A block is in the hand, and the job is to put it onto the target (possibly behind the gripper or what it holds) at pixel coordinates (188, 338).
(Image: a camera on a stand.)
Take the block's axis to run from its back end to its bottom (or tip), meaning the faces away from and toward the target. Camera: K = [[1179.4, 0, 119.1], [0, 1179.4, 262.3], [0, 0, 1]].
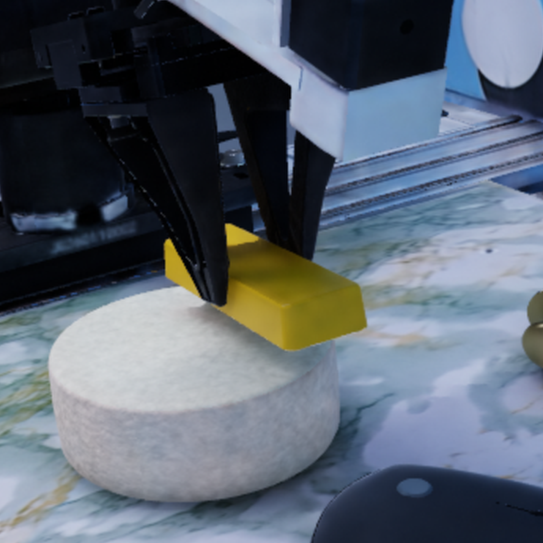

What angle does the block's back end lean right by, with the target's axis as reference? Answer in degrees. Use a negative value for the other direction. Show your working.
Bottom at (258, 301)
10 mm back along its center line: (255, 273)
If it were straight, that would be at (255, 274)
The difference has a component of 0.5 px left
At about 2.96 px/mm, that's 0.5 / 2.96 = 0.2 mm
Its back end leans asin(0.2 / 10) = 1° that way, so its bottom points right
Answer: -1

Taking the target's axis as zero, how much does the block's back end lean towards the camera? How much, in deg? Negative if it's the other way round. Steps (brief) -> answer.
If it were straight, the block would be seen about 66° from end-on
It's seen about 69° from end-on
Its back end leans 69 - 66 = 3° away from the camera, so its bottom points towards the camera
Answer: -3

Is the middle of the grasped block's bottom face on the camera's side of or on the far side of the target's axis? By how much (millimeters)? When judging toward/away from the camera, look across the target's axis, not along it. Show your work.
Bottom at (258, 301), target at (188, 338)
Gap along the axis ≈ 14.6 mm
Pushed straight on, it lands at (261, 339)
Its miss has a component of 7.7 px towards the camera
Scale that way ≈ 1.24 px/mm
Offset = 7.7 / 1.24 = 6.2 mm
Answer: 6.2 mm to the camera's side

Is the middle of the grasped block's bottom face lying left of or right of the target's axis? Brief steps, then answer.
Bottom at (258, 301), target at (188, 338)
Gap along the axis ≈ 14.6 mm
Pushed straight on, it lands at (261, 339)
Its miss has a component of 72.5 px right
Scale that way ≈ 2.86 px/mm
Offset = 72.5 / 2.86 = 25.3 mm
Answer: right
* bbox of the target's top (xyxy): [49, 282, 332, 408]
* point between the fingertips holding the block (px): (255, 285)
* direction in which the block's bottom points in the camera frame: [0.14, 0.94, 0.31]
